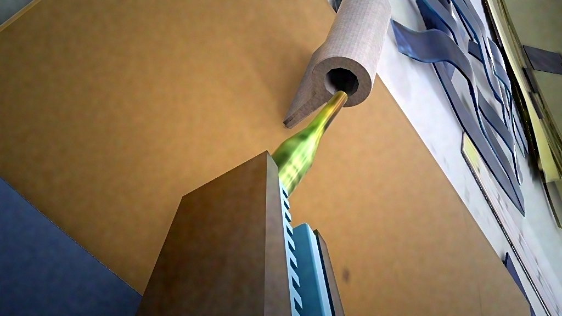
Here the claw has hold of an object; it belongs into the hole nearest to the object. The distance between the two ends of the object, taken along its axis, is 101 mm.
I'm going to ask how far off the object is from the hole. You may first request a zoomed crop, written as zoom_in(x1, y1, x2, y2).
zoom_in(270, 60, 430, 220)
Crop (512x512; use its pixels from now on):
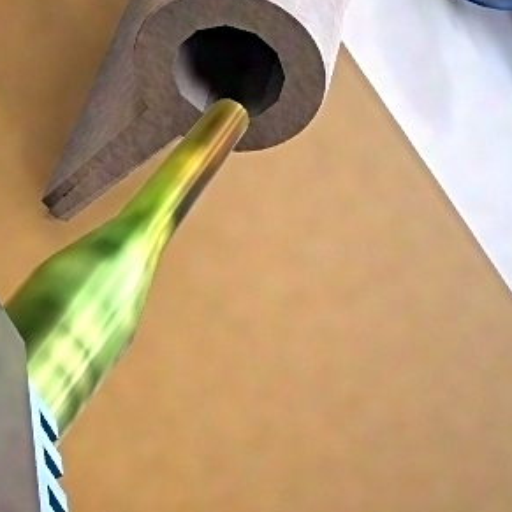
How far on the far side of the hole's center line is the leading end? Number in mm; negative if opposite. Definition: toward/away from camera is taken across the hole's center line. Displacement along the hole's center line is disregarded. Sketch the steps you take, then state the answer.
Leading end at (229, 117), hole at (228, 73)
Gap along the axis ≈ 6.6 mm
Pushed straight in, it lands at (245, 67)
Its miss has a component of 11.5 px toward the camera
Scale that way ≈ 10.4 px/mm
Offset = 11.5 / 10.4 = 1.1 mm
So: -1.1
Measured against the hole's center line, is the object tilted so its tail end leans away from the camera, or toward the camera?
Toward
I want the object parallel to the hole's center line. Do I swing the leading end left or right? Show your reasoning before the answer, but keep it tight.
Leading end at (229, 117)
20 mm back along its center line: (115, 262)
If it were straight, that would be at (172, 291)
The difference has a component of 62.6 px left
At about 14.91 px/mm, that's 62.6 / 14.91 = 4.2 mm
Its tail end leans asin(4.2 / 20) = 12° that way, so its leading end points right
So: Left
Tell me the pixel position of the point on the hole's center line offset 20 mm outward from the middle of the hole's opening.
(173, 235)
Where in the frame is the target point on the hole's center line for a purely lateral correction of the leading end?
(211, 123)
